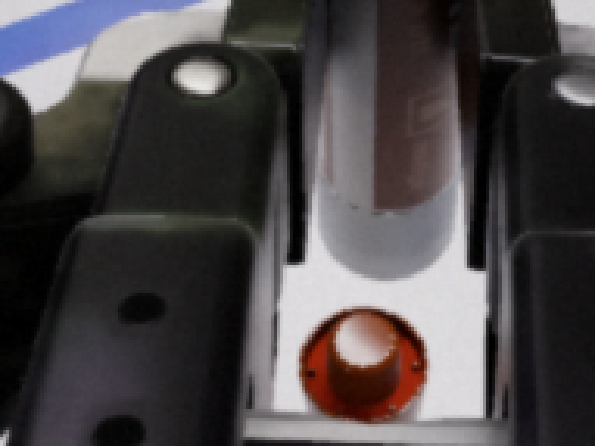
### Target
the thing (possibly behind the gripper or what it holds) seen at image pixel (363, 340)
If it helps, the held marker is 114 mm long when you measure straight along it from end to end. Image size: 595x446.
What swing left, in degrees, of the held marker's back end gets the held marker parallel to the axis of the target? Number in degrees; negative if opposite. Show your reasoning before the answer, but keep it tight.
Lower end at [386, 216]
30 mm back along its center line: [390, 86]
If it were straight, that would be at [387, 55]
The difference has a component of 3.0 px right
At about 8.56 px/mm, that's 3.0 / 8.56 = 0.4 mm
Its back end leans asin(0.4 / 30) = 1° that way, so its lower end points left
=> +1
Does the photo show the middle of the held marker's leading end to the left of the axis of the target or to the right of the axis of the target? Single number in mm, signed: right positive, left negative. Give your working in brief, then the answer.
Lower end at [386, 216], target at [363, 340]
Gap along the axis ≈ 30.7 mm
Pushed straight on, it lands at [385, 353]
Its miss has a component of 21.7 px right
Scale that way ≈ 7.03 px/mm
Offset = 21.7 / 7.03 = 3.1 mm
=> +3.1
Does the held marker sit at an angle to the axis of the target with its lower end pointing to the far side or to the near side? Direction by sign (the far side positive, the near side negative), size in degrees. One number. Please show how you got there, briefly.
Lower end at [386, 216]
30 mm back along its center line: [390, 86]
If it were straight, that would be at [387, 55]
The difference has a component of 28.9 px to the near side
At about 6.41 px/mm, that's 28.9 / 6.41 = 4.5 mm
Its back end leans asin(4.5 / 30) = 9° that way, so its lower end points to the far side
=> +9
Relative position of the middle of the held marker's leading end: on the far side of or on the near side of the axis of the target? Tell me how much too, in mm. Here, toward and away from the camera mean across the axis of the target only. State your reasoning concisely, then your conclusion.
Lower end at [386, 216], target at [363, 340]
Gap along the axis ≈ 30.7 mm
Pushed straight on, it lands at [385, 353]
Its miss has a component of 13.1 px to the near side
Scale that way ≈ 6.29 px/mm
Offset = 13.1 / 6.29 = 2.1 mm
=> near side, 2.1 mm
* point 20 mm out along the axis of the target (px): [362, 254]
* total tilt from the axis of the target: 9°
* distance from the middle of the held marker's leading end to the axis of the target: 3.7 mm
